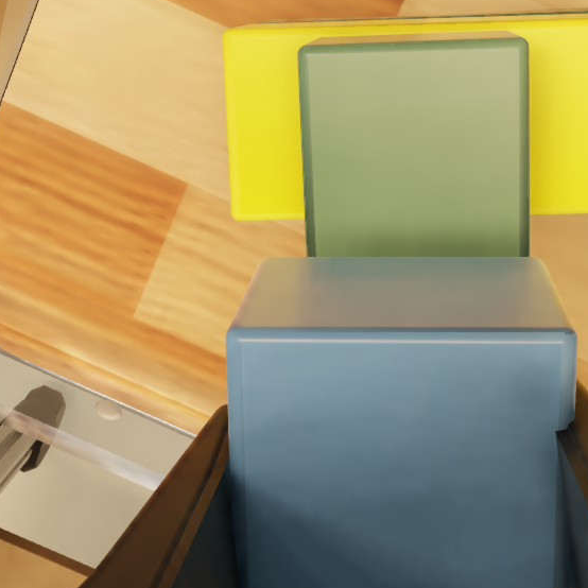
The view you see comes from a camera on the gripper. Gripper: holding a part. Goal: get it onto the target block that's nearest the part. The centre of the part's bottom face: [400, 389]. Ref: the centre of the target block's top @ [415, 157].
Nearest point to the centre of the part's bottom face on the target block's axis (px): [414, 202]
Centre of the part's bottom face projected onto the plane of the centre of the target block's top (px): [403, 310]
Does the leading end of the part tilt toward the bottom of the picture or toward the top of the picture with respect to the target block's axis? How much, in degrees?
1° up
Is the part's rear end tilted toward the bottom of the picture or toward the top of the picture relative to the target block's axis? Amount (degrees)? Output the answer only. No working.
1° down
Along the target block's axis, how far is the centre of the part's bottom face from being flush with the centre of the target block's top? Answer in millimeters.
Hard to tell when looking along the axis: roughly 27 to 46 mm. A side view would help.
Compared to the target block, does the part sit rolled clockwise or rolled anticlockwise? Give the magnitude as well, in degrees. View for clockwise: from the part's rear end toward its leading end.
2° clockwise
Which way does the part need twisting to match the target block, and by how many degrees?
Counterclockwise, 2°
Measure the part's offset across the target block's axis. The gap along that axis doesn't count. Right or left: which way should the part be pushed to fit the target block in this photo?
It should be pushed to the right.
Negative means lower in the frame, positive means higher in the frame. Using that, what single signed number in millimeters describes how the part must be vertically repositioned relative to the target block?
+20.1 mm
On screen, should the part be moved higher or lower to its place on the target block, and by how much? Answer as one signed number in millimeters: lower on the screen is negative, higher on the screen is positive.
+20.1 mm
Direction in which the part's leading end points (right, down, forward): [0.05, -0.26, 0.96]
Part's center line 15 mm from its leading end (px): [400, 439]
